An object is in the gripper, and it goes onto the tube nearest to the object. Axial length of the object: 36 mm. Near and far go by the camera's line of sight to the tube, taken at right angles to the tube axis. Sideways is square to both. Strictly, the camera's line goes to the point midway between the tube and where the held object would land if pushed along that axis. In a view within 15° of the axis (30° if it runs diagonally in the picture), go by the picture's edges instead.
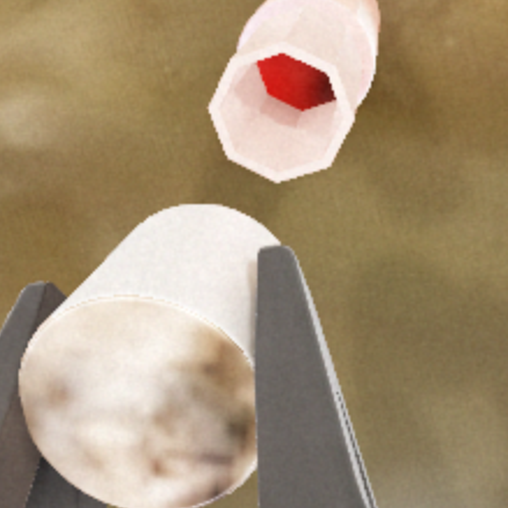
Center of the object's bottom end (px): (204, 292)
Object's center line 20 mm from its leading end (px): (172, 350)
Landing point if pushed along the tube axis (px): (223, 252)
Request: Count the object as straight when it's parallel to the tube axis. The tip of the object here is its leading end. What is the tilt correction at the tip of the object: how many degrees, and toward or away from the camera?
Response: 8° toward the camera
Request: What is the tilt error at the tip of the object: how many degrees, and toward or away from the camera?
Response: 8° away from the camera
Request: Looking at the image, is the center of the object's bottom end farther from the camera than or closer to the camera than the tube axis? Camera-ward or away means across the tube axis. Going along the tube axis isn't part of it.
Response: Farther
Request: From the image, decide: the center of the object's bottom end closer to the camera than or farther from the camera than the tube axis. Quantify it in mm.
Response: 24.1 mm farther
